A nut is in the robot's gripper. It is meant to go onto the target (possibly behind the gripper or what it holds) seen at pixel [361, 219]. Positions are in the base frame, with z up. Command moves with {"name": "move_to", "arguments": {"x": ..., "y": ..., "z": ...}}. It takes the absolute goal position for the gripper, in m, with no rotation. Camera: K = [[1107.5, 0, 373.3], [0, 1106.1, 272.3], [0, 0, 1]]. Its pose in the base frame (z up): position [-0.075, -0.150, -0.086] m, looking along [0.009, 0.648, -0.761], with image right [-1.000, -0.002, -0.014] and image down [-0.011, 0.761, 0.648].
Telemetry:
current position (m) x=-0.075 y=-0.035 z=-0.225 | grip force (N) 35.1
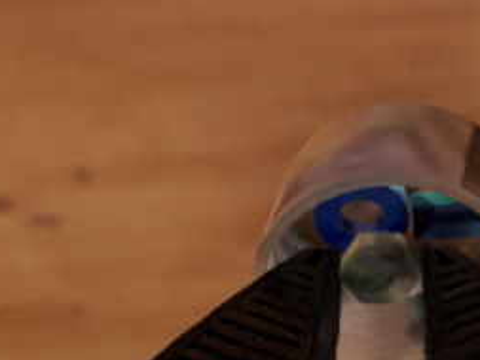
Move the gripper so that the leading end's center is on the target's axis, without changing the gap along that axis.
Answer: {"name": "move_to", "arguments": {"x": -0.072, "y": -0.038, "z": -0.225}}
